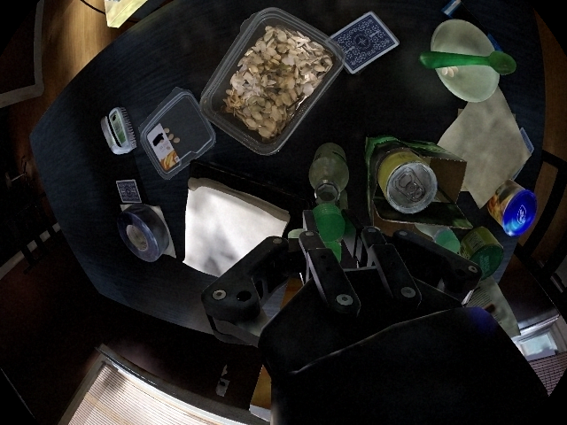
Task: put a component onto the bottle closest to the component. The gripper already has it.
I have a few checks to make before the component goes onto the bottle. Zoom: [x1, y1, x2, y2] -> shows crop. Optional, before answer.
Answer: [290, 160, 390, 260]
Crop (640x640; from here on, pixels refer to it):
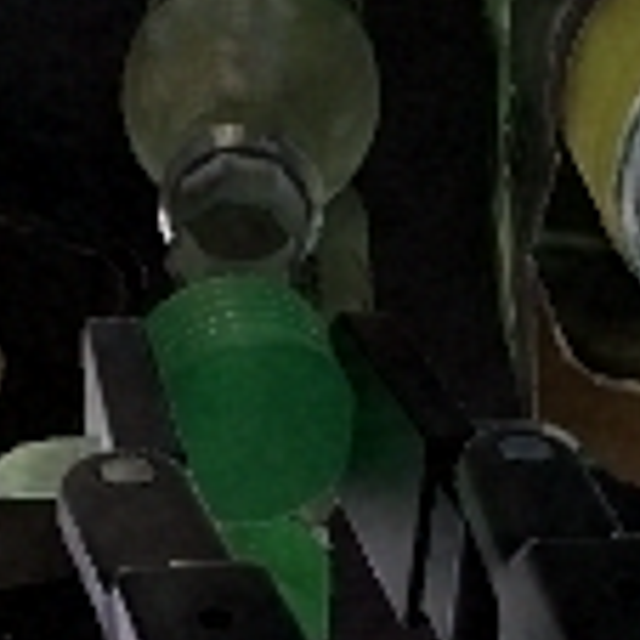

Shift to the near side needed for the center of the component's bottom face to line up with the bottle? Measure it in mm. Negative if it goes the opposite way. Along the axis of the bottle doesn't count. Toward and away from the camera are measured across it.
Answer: 0

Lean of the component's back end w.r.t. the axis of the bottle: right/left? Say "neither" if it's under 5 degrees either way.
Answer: Right

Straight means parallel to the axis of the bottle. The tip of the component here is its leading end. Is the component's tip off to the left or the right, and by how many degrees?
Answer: The left, 13°
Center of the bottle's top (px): [235, 255]
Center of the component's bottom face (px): [226, 363]
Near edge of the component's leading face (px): [235, 270]
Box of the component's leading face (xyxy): [125, 270, 324, 450]
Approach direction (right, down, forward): [0.21, -0.47, 0.86]
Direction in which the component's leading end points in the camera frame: [-0.01, -0.46, 0.89]
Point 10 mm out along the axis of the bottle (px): [232, 286]
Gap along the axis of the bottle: 31 mm
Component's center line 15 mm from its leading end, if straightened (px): [219, 427]
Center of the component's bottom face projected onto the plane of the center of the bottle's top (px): [236, 258]
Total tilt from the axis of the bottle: 13 degrees
